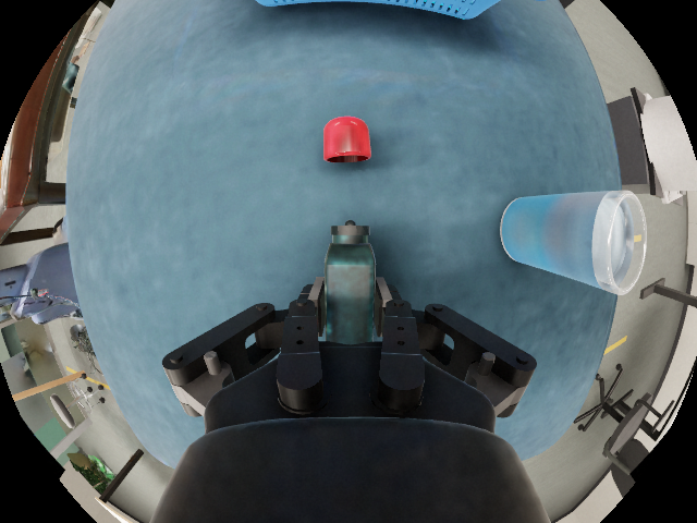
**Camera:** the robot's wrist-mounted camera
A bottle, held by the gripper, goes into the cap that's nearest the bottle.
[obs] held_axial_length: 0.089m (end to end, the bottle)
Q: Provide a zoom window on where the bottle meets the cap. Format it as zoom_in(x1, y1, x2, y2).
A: zoom_in(230, 120, 520, 410)
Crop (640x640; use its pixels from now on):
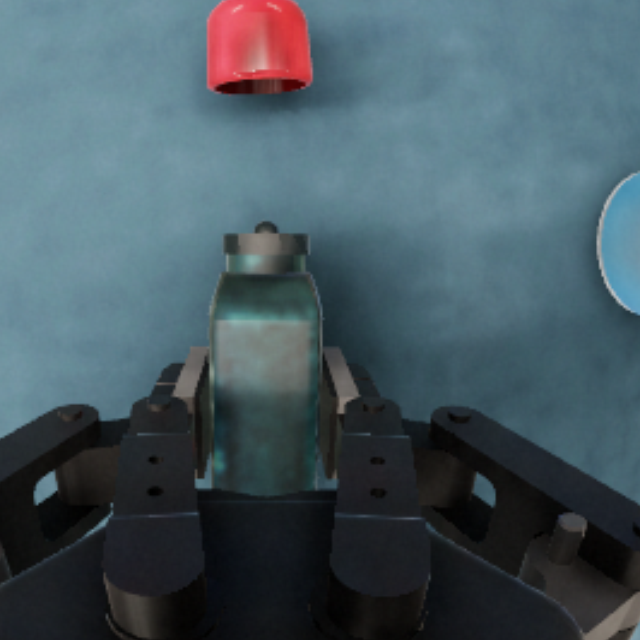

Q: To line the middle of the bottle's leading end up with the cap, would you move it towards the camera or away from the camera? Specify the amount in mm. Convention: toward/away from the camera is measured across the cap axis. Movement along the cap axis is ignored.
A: Hard to tell from this view: somewhere between 2.0 mm towards and 14.0 mm away. I'd look again from closer, or from another side.

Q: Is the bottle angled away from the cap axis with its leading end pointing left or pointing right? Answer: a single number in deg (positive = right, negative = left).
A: +3

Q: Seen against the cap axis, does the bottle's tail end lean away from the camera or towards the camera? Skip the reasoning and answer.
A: Towards

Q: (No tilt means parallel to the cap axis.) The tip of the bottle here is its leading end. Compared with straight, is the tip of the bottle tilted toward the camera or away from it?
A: The tip is tilted 7° away from the camera.
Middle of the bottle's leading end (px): (266, 220)
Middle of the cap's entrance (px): (260, 86)
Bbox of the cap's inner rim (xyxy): [215, 77, 305, 94]
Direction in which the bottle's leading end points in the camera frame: [0.01, -0.99, -0.11]
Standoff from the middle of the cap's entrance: 36.7 mm
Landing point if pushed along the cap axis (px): (259, 84)
